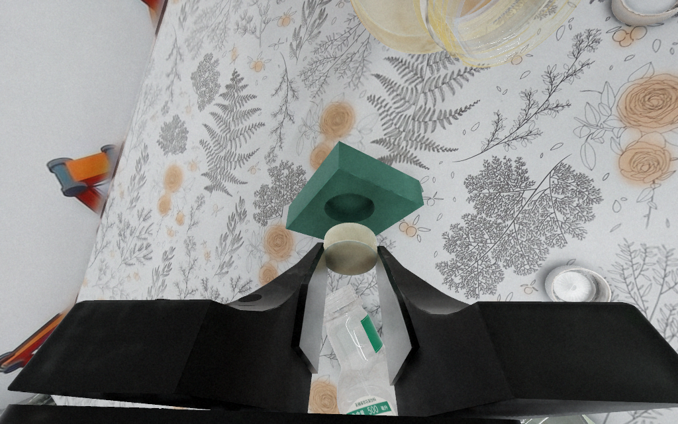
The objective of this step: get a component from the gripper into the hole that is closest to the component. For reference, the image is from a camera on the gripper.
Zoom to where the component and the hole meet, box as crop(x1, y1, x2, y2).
crop(310, 180, 420, 290)
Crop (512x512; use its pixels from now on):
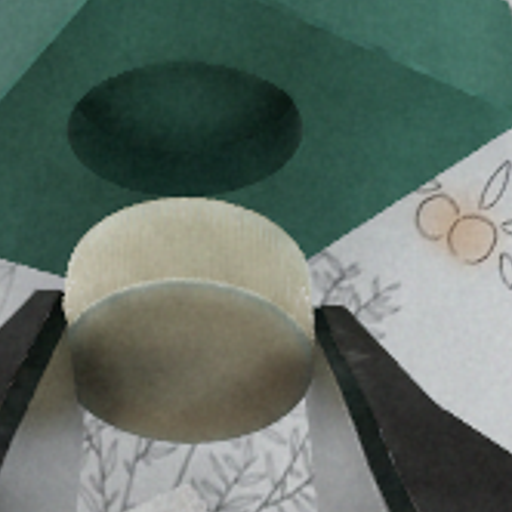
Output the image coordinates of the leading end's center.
(187,285)
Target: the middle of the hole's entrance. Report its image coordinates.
(184,135)
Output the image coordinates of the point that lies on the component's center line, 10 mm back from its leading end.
(186,347)
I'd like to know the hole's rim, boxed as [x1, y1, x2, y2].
[67, 62, 302, 197]
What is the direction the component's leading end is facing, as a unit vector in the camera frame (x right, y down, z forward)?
[0.05, -0.65, 0.76]
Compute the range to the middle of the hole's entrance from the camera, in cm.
15.3 cm
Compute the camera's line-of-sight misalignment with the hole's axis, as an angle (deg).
55.3
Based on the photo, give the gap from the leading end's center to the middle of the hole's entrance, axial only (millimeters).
20.1
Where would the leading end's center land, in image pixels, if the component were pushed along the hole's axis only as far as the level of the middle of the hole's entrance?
(186,152)
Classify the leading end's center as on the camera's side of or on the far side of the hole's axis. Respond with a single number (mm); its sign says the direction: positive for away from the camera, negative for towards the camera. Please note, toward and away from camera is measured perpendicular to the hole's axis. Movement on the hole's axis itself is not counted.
4.2
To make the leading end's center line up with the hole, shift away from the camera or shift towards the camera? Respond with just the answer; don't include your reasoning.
towards
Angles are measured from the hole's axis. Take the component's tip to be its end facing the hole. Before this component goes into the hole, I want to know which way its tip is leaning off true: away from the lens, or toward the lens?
Away from the lens
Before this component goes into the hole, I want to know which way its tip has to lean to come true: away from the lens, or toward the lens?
Toward the lens
